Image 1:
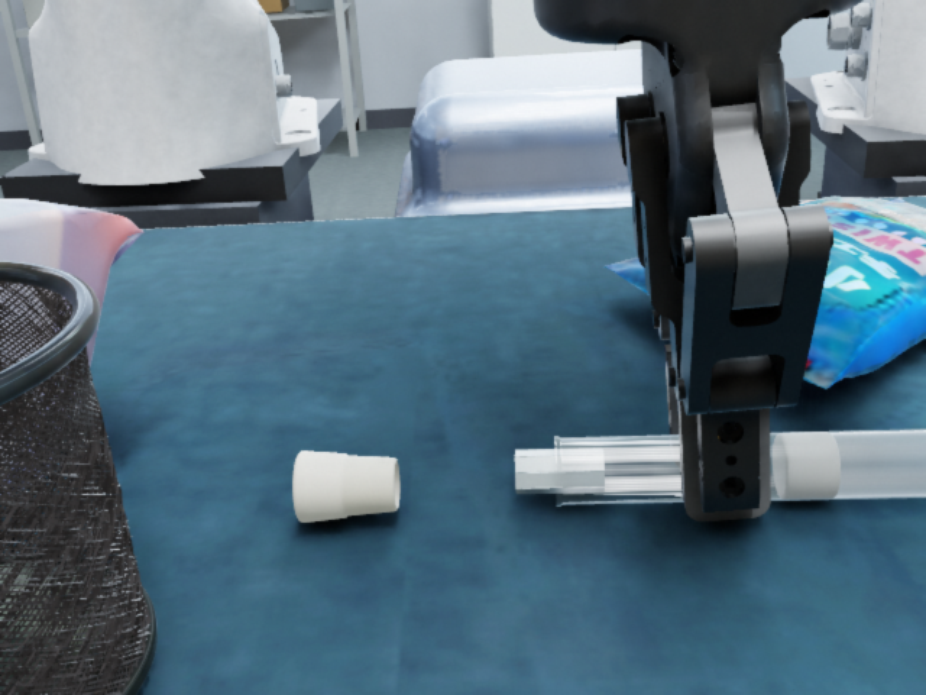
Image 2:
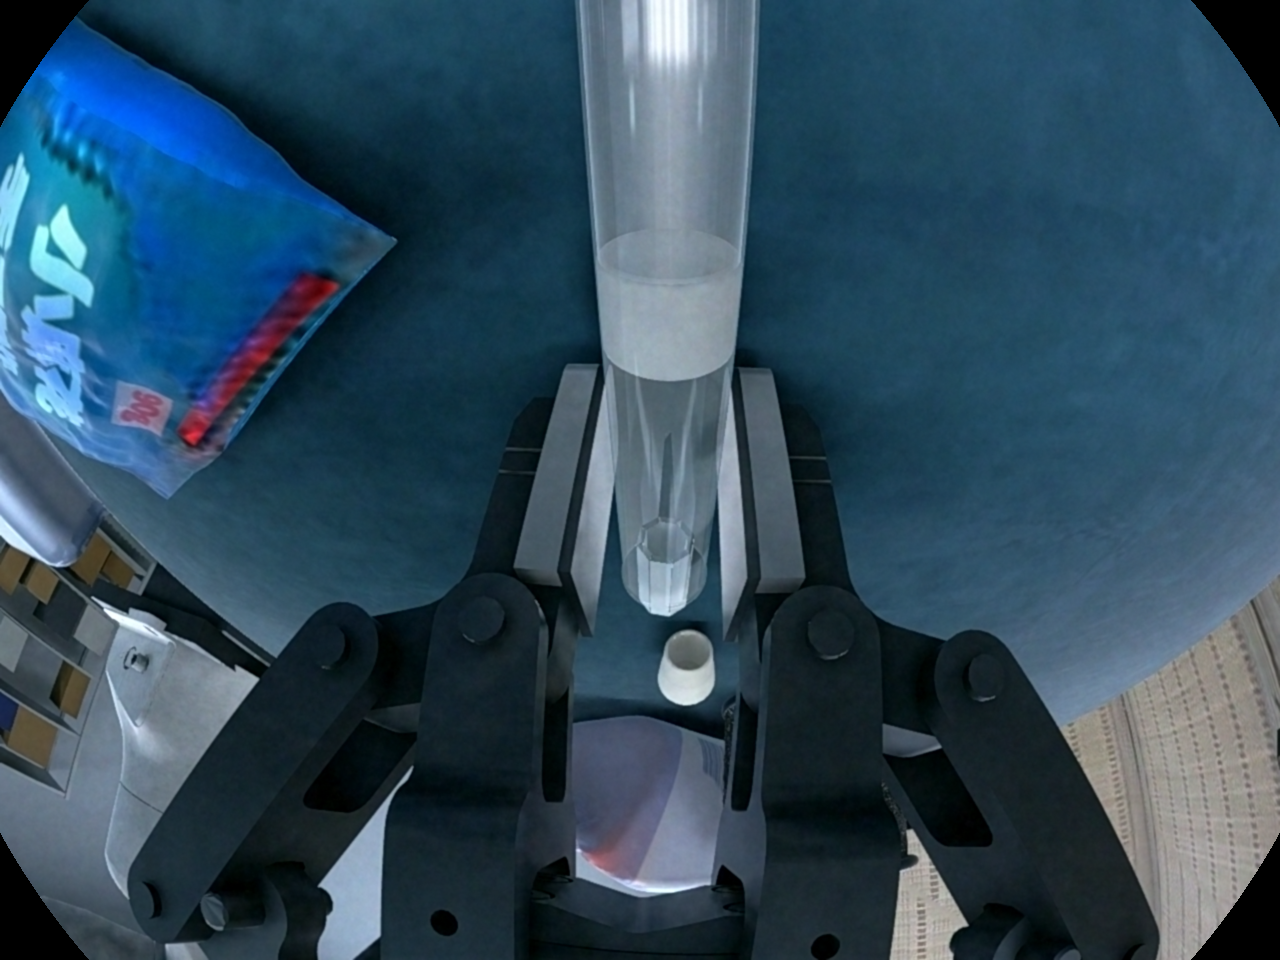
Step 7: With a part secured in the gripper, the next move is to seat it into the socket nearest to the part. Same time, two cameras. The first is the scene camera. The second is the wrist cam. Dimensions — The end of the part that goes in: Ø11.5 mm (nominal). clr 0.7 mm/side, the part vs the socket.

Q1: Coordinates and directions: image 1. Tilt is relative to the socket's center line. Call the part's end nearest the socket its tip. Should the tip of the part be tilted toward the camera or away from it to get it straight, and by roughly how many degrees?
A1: Toward the camera, 2°
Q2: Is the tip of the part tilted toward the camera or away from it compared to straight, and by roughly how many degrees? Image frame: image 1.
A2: Away from the camera, 2°
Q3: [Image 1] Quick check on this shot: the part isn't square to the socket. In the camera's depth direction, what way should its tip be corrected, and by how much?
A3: Toward the camera, 2°
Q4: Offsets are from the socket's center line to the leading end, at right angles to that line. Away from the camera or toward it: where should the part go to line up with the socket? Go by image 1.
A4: Toward it
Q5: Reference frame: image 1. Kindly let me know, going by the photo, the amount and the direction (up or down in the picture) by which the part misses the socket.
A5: Up, 3 mm
